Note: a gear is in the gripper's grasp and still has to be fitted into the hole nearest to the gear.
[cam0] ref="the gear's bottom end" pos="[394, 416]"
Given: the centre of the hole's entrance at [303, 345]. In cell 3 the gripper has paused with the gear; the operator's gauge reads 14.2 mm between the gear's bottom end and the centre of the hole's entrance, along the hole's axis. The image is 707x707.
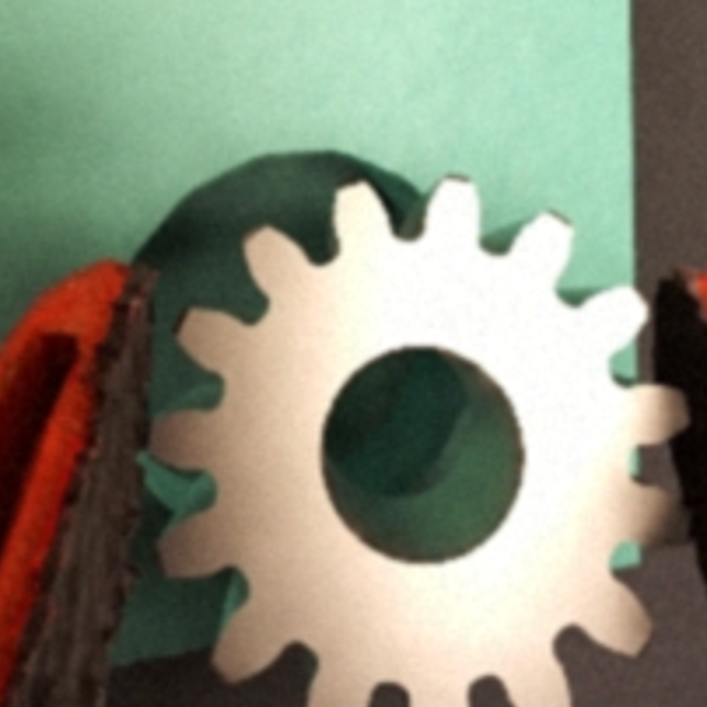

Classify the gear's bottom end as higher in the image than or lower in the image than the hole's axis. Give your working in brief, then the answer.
Leading end at [394, 416], hole at [303, 345]
Gap along the axis ≈ 14.2 mm
Pushed straight in, it lands at [346, 375]
Its miss has a component of 34.3 px toward the bottom of the picture
Scale that way ≈ 9.1 px/mm
Offset = 34.3 / 9.1 = 3.8 mm
So: lower
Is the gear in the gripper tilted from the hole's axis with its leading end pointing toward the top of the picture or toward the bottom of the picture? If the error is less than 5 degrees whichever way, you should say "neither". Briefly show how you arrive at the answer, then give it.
Leading end at [394, 416]
20 mm back along its center line: [415, 442]
If it were straight, that would be at [488, 494]
The difference has a component of 54.2 px toward the top of the picture
At about 12.48 px/mm, that's 54.2 / 12.48 = 4.3 mm
Its rear end leans asin(4.3 / 20) = 12° that way, so its leading end points toward the bottom of the picture
So: down
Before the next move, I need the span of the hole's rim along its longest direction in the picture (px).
404
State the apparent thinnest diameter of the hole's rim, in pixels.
362
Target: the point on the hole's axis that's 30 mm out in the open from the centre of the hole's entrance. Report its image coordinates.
[411, 436]
